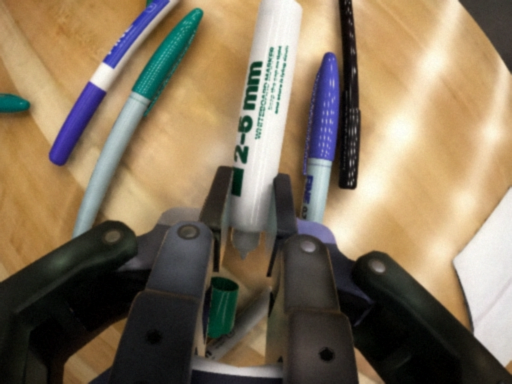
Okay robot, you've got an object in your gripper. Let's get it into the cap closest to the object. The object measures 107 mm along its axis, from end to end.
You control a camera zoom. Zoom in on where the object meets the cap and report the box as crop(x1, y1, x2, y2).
crop(140, 190, 320, 370)
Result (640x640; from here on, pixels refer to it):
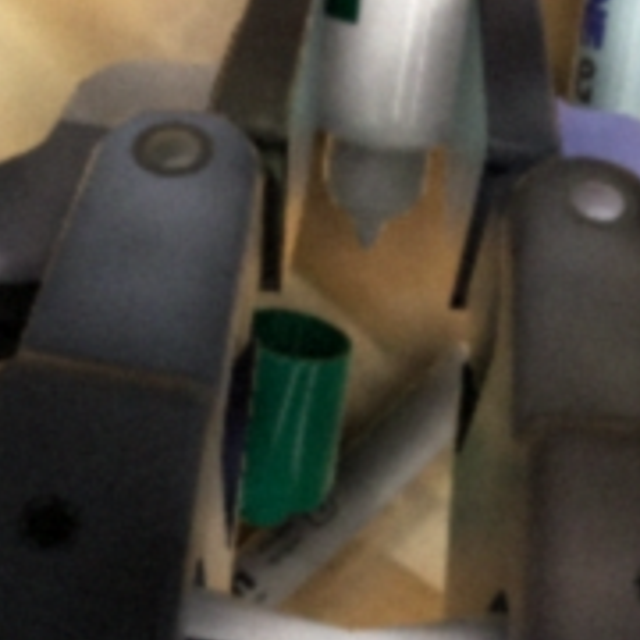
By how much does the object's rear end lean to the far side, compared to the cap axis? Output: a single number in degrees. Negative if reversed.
-8
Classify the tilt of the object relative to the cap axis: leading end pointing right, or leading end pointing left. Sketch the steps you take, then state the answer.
Leading end at (365, 247)
20 mm back along its center line: (389, 88)
If it were straight, that would be at (406, 86)
The difference has a component of 16.4 px left
At about 8.83 px/mm, that's 16.4 / 8.83 = 1.9 mm
Its rear end leans asin(1.9 / 20) = 5° that way, so its leading end points right
Answer: Right
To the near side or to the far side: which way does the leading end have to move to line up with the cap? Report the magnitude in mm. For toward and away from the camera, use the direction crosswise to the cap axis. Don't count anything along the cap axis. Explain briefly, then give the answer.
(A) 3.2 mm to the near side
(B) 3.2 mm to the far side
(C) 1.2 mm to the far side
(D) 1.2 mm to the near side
Leading end at (365, 247), cap at (294, 334)
Gap along the axis ≈ 14.9 mm
Pushed straight in, it lands at (337, 356)
Its miss has a component of 10.8 px to the near side
Scale that way ≈ 3.37 px/mm
Offset = 10.8 / 3.37 = 3.2 mm
Answer: B
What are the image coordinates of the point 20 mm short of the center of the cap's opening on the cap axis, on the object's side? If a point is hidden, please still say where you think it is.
(329, 188)
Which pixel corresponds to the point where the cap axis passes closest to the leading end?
(319, 227)
